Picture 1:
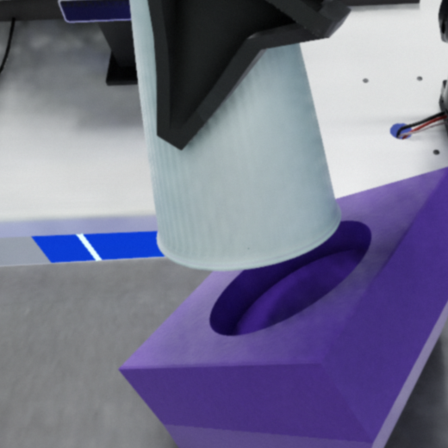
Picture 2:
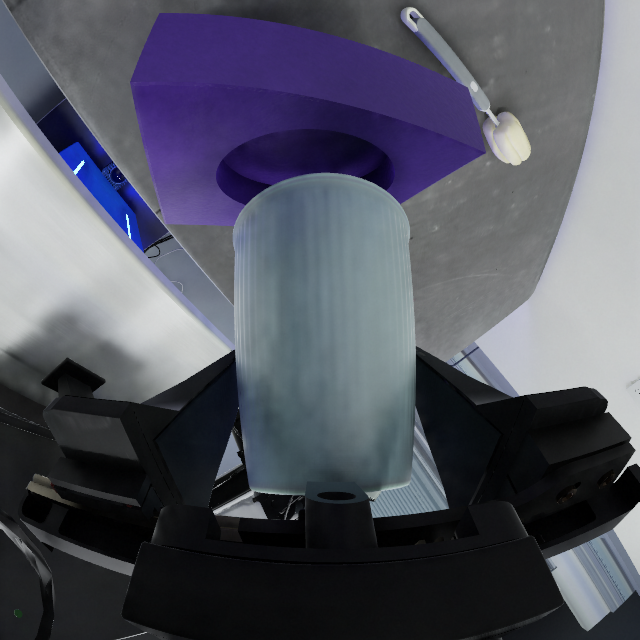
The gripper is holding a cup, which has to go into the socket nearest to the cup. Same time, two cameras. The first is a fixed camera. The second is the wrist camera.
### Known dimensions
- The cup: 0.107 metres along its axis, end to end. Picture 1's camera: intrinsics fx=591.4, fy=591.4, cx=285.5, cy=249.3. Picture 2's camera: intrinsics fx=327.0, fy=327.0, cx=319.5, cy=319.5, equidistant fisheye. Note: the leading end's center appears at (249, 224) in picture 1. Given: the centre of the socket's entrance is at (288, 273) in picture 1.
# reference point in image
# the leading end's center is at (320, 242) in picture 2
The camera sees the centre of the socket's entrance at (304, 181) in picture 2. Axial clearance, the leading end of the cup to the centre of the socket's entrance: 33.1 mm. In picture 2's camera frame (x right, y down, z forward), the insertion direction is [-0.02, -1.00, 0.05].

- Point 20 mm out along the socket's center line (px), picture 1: (266, 240)
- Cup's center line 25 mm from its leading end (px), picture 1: (240, 173)
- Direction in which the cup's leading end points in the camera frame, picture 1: [0.13, 0.87, 0.48]
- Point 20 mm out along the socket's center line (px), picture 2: (304, 217)
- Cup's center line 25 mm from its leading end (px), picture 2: (322, 286)
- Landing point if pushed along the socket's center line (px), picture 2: (319, 179)
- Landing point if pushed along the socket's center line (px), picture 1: (286, 280)

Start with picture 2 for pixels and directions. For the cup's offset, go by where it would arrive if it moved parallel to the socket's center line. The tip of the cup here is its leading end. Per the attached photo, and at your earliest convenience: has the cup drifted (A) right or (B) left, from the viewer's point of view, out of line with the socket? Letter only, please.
A

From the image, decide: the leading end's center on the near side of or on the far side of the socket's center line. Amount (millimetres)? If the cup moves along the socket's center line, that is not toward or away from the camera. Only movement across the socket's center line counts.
1 mm to the near side

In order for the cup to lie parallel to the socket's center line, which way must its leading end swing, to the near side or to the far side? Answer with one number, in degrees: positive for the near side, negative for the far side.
+24

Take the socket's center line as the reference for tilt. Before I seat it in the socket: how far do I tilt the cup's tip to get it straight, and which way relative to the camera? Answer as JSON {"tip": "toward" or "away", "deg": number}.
{"tip": "toward", "deg": 24}

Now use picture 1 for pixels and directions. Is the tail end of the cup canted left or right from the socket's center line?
Right

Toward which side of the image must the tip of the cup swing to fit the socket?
Right
